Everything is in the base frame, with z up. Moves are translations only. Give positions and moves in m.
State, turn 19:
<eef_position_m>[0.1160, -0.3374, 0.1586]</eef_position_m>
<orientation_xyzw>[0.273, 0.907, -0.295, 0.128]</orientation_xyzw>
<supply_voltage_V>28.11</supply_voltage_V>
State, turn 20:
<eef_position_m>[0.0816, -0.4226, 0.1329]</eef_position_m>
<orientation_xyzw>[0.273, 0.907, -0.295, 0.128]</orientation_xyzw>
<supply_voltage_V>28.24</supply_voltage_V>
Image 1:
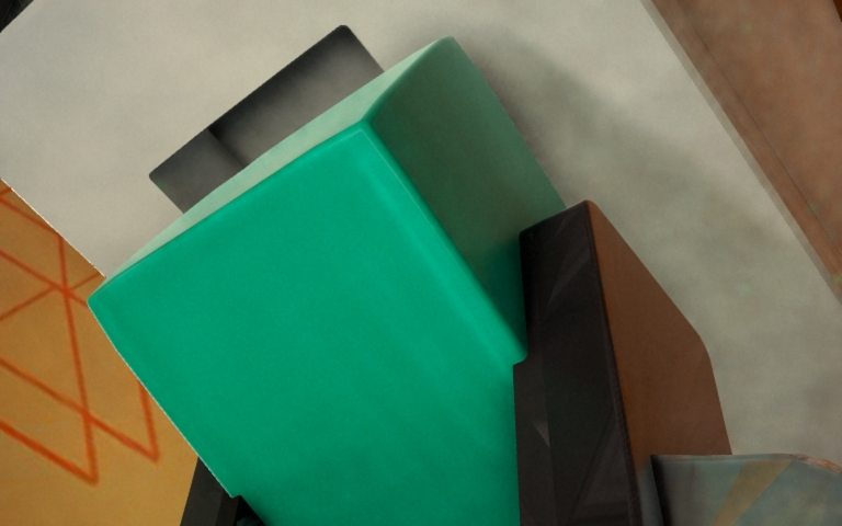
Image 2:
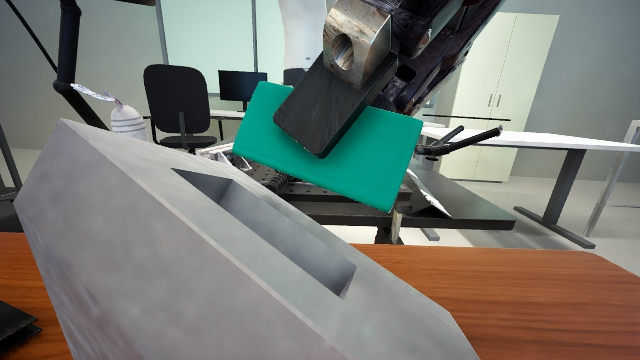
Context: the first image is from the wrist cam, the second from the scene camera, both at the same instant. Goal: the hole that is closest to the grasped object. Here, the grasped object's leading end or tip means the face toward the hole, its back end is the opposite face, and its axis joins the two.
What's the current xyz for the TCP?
[0.0816, -0.4226, 0.1329]
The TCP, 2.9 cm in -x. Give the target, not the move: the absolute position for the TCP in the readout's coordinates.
[0.0526, -0.4226, 0.1329]
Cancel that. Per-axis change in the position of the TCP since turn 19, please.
[-0.0344, -0.0852, -0.0257]
